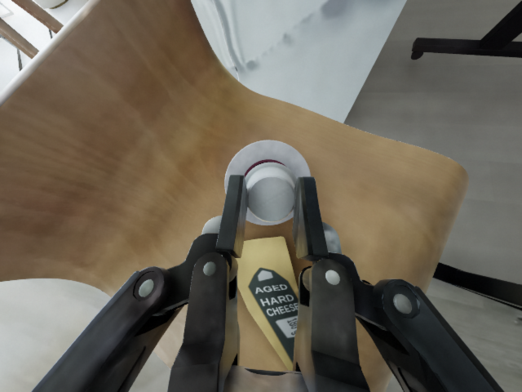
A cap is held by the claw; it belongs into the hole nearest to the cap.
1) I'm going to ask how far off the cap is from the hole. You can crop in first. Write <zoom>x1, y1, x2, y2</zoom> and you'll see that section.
<zoom>220, 120, 320, 220</zoom>
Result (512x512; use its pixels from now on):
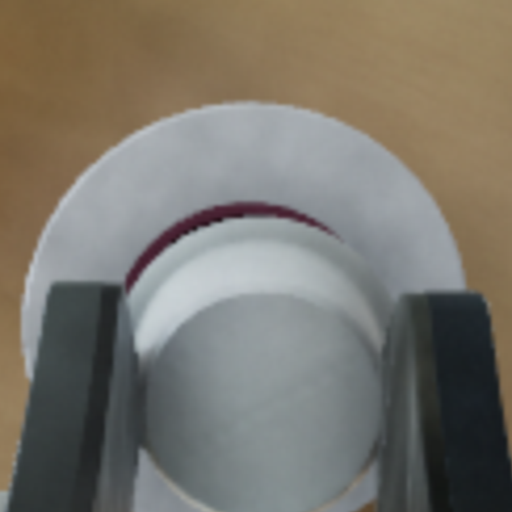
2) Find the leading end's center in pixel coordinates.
x=258, y=366
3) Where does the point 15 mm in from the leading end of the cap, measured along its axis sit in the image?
x=261, y=393
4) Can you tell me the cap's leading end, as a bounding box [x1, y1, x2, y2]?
[113, 216, 404, 502]
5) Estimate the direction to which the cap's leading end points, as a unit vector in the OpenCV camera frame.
[0.03, -0.24, 0.97]
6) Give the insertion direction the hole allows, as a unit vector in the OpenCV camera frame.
[-0.03, -0.28, 0.96]
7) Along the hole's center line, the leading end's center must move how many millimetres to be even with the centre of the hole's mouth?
Unclear from nearly end-on: probably 13 to 27 mm. A look from the side would settle it.
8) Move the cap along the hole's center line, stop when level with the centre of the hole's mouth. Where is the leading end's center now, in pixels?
x=245, y=330
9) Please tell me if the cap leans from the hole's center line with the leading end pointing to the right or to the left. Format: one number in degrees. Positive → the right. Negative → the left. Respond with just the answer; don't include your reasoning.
4
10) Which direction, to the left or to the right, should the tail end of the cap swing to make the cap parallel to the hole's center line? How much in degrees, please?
4 degrees right
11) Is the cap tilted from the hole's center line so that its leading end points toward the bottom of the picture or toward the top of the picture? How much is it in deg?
2 degrees down
